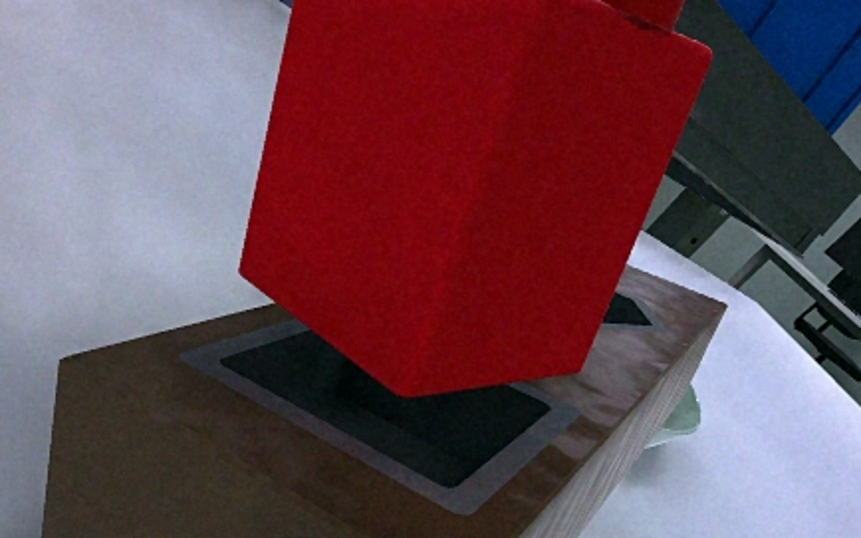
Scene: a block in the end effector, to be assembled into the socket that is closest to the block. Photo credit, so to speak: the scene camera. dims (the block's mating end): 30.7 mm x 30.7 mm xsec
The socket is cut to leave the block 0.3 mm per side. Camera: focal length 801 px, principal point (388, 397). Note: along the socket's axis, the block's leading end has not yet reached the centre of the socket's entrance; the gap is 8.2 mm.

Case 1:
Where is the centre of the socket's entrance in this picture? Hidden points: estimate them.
(396, 385)
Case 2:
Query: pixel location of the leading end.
(411, 323)
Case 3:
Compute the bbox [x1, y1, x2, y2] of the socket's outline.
[214, 313, 554, 491]
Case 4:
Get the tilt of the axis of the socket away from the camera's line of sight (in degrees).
66°
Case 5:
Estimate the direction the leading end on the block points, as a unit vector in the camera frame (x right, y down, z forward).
[-0.27, 0.87, 0.42]
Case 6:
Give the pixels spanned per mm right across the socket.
8.2
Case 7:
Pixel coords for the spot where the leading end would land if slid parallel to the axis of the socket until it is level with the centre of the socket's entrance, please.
(392, 383)
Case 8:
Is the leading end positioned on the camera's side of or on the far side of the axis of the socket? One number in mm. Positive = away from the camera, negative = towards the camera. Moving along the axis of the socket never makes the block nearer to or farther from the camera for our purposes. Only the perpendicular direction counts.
0
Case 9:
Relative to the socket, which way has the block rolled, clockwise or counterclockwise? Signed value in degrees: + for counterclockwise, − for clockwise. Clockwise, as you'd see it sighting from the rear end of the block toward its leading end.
-18
